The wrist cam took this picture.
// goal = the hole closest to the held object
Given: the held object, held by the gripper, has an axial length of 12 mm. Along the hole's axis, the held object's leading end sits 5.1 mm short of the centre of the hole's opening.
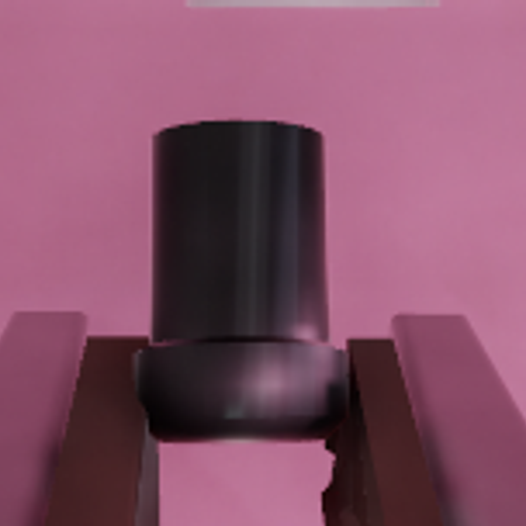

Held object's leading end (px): [237, 140]
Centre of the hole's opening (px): [312, 5]
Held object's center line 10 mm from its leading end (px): [241, 391]
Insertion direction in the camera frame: [0.00, -0.94, -0.35]
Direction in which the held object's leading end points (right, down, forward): [-0.01, -1.00, -0.06]
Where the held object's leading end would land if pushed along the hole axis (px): [236, 5]
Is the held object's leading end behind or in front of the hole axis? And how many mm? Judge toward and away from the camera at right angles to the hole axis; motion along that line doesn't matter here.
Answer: Can't tell exactly from this view: somewhere between 4 mm in front and 19 mm behind. A closer look or another angle would help.
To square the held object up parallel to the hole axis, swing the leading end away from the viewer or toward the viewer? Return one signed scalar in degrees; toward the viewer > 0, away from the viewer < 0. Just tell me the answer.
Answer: 17
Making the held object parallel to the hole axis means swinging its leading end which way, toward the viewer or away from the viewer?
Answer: Toward
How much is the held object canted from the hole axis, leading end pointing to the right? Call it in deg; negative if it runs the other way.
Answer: 0
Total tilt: 17°
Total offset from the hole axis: 4 mm
